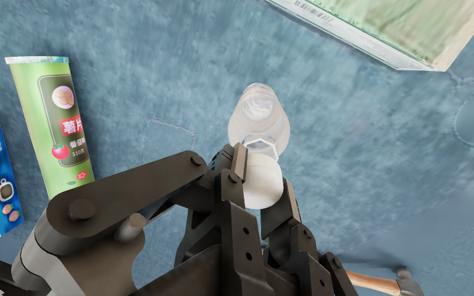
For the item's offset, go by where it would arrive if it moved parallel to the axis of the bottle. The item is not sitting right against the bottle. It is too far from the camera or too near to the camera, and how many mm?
Too far from the camera, by 7.8 mm.

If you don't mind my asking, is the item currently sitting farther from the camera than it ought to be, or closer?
farther

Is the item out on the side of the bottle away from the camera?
Yes

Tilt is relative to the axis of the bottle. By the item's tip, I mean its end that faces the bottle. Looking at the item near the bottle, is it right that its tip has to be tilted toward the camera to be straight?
No

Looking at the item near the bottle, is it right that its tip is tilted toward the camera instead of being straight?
Yes

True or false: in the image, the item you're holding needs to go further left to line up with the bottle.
False

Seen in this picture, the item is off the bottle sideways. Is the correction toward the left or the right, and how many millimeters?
Toward the right, 1.6 mm

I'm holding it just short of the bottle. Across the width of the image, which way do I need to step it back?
To the right.
